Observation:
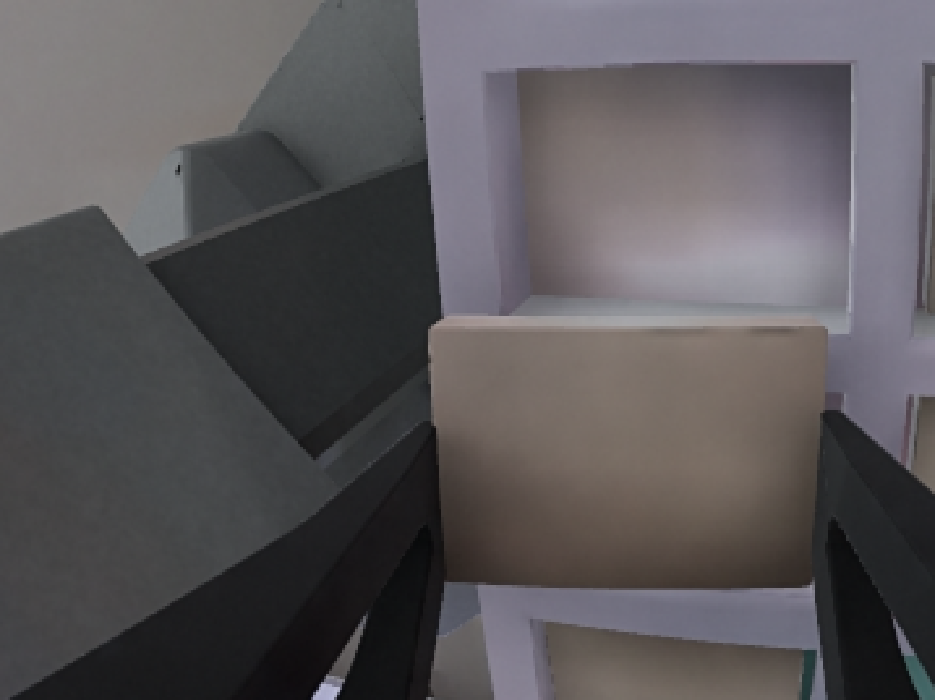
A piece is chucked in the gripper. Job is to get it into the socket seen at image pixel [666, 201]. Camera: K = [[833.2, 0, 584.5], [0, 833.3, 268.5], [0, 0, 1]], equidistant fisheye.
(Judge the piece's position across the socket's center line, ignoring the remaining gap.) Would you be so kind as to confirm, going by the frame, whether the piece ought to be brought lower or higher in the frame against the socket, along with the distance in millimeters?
Higher, 32.0 mm
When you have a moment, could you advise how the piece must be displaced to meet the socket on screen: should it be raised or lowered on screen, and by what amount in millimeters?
Raised, 32.0 mm
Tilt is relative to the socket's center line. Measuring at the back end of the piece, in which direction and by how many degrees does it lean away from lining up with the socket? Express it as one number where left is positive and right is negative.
-12°
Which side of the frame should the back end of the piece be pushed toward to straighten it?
Left
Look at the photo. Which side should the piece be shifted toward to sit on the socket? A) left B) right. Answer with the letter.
B
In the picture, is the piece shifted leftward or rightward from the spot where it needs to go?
It's shifted leftward.
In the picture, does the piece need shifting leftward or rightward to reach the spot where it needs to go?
It needs shifting rightward.
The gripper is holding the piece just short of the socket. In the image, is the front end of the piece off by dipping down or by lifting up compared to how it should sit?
down
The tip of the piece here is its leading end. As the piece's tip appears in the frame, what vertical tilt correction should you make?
Tip tilted up
